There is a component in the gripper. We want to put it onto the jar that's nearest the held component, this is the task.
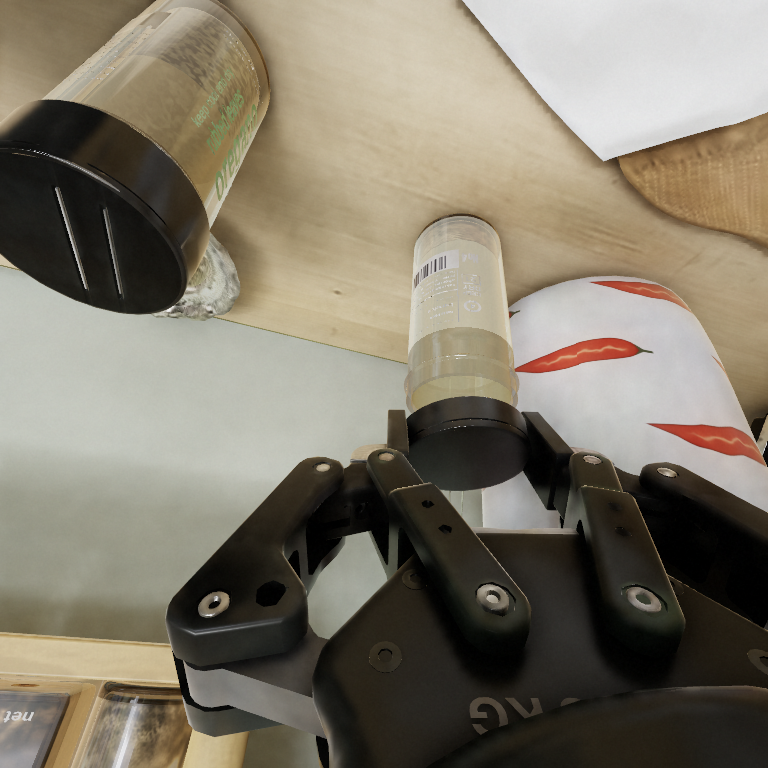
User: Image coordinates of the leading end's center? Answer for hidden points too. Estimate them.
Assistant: (461, 434)
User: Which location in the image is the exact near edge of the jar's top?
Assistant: (459, 372)
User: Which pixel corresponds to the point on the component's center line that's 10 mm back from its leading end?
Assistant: (464, 456)
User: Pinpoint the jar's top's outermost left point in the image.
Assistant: (405, 404)
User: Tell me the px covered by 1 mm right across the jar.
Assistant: 2.4
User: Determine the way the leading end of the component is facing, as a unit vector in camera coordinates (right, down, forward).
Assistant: [0.01, -0.76, 0.65]
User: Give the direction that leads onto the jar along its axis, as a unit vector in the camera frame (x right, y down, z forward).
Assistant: [0.08, -0.84, 0.54]
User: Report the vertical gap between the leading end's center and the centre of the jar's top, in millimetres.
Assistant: 13 mm
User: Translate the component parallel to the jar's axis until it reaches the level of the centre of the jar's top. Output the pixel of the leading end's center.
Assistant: (460, 407)
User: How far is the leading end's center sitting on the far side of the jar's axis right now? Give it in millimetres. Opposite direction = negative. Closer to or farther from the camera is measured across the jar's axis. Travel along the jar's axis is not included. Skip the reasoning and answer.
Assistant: 3
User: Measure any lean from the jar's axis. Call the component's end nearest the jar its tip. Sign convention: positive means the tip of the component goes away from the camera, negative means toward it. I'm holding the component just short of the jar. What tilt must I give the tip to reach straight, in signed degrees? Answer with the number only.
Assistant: -7
